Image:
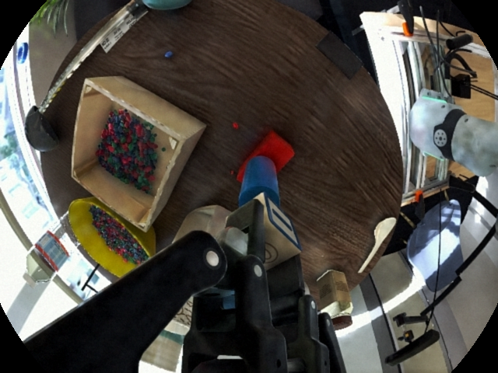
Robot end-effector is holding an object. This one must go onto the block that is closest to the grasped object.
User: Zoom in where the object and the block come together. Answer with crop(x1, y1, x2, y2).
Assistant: crop(210, 160, 310, 260)
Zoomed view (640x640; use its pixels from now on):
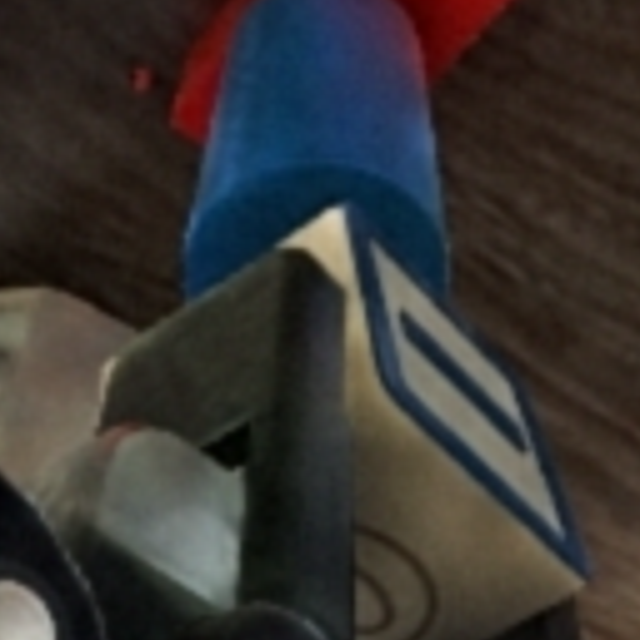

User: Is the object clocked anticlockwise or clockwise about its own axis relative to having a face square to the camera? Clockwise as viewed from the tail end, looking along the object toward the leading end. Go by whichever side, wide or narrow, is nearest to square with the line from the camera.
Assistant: Anticlockwise

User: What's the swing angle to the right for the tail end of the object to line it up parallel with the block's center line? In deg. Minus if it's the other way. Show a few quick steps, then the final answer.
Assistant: Leading end at [313, 375]
10 mm back along its center line: [320, 441]
If it were straight, that would be at [309, 442]
The difference has a component of 10.6 px to the right
At about 10.89 px/mm, that's 10.6 / 10.89 = 1.0 mm
Its tail end leans asin(1.0 / 10) = 6° that way, so its leading end points to the left
=> -6

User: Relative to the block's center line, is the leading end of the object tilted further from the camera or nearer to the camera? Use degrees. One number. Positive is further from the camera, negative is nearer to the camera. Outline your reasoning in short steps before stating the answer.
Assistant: If it were straight, the object would be seen about 39° from end-on
It's seen about 38° from end-on
Its tail end leans 39 - 38 = 1° nearer to the camera, so its leading end points further from the camera
=> 1

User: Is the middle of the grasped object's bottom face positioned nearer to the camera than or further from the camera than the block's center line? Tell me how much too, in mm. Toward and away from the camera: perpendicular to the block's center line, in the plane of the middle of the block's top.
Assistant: 0.5 mm further

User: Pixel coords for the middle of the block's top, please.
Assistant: [315, 284]

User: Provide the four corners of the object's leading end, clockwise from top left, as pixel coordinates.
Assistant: [95, 365], [349, 188], [522, 381], [282, 527]

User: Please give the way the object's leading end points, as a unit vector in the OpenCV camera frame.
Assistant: [-0.02, -0.47, 0.88]

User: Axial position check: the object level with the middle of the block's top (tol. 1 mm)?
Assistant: No

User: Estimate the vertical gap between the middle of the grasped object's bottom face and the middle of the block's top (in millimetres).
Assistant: 15.4
